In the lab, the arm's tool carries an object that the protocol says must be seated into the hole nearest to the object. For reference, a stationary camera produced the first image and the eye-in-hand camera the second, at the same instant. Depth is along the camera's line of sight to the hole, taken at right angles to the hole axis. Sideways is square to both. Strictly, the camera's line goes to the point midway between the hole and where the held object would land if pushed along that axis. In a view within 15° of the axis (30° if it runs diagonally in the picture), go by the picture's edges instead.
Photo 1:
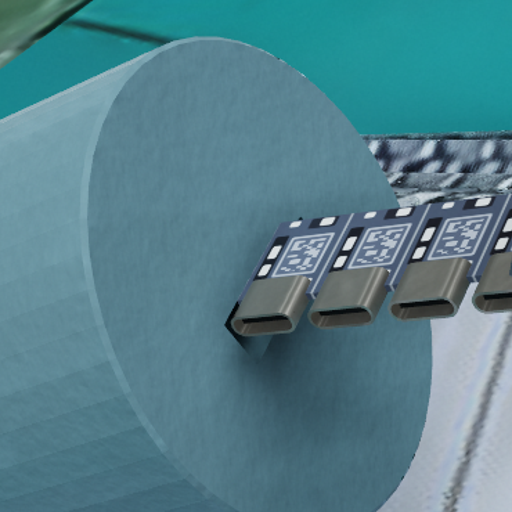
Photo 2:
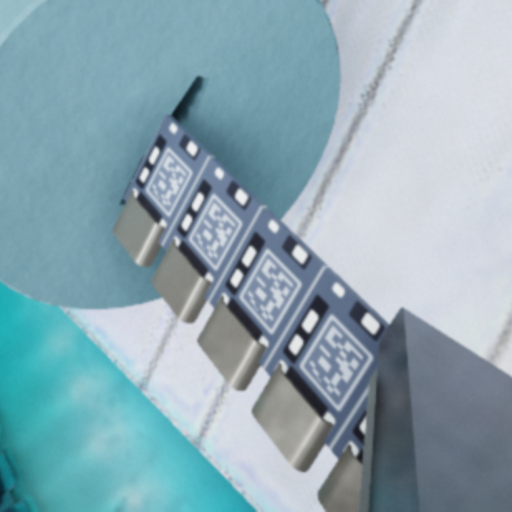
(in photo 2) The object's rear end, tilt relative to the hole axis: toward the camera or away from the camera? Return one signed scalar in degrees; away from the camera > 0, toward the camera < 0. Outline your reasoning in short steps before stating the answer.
If it were straight, the object would be seen about 42° from end-on
It's seen about 52° from end-on
Its rear end leans 52 - 42 = 10° away from the camera, so its leading end points toward the camera
=> 10
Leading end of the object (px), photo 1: (253, 275)
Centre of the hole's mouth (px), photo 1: (274, 282)
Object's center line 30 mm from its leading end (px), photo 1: (469, 249)
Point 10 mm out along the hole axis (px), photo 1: (333, 261)
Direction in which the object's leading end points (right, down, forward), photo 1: [-0.85, 0.08, 0.51]
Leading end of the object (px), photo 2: (139, 169)
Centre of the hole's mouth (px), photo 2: (169, 143)
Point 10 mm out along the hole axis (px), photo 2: (197, 180)
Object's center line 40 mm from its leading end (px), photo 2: (334, 380)
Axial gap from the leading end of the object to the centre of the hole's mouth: 1.9 mm
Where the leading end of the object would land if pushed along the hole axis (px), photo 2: (135, 162)
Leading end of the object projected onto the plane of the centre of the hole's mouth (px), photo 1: (242, 279)

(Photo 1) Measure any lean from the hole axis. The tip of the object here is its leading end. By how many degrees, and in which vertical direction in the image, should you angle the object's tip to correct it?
11° down

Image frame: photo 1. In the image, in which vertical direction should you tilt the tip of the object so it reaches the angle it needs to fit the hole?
Down

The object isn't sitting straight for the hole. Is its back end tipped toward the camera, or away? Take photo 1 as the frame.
Away

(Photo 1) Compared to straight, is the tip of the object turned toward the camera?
Yes

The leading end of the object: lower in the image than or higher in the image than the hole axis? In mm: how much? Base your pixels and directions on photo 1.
Higher, 1.6 mm

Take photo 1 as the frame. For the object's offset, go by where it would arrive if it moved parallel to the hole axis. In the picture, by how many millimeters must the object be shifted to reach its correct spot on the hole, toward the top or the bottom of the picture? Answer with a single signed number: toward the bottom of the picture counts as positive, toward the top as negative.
+1.6 mm
